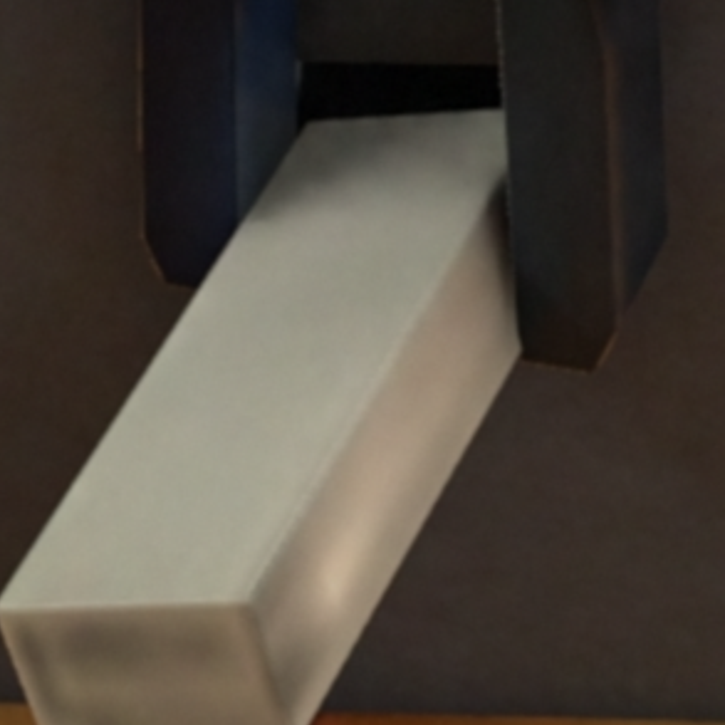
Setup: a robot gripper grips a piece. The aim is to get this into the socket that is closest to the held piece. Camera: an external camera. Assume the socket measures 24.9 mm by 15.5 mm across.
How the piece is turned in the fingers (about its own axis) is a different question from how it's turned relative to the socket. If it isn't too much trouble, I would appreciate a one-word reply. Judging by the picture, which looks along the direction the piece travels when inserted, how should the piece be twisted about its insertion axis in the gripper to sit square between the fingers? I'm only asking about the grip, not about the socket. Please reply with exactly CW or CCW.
CW
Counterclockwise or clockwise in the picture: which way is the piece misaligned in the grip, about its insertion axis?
counterclockwise
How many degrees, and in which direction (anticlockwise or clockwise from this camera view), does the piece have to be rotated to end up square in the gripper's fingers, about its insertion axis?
14°, clockwise
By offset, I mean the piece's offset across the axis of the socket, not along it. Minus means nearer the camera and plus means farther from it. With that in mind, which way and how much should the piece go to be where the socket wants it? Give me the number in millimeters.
+1 mm
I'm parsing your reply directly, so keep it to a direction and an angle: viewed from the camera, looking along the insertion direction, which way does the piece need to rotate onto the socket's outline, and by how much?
clockwise 16°
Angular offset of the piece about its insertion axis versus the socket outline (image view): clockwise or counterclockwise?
counterclockwise
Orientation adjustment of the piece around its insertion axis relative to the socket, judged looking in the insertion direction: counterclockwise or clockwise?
clockwise
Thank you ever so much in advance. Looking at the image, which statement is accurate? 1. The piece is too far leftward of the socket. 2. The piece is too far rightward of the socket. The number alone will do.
2
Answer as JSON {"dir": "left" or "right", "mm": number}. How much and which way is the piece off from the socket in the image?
{"dir": "right", "mm": 4}
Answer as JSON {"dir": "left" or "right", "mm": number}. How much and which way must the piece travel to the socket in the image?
{"dir": "left", "mm": 4}
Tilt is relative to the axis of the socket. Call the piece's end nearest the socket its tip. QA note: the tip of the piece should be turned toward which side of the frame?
Left
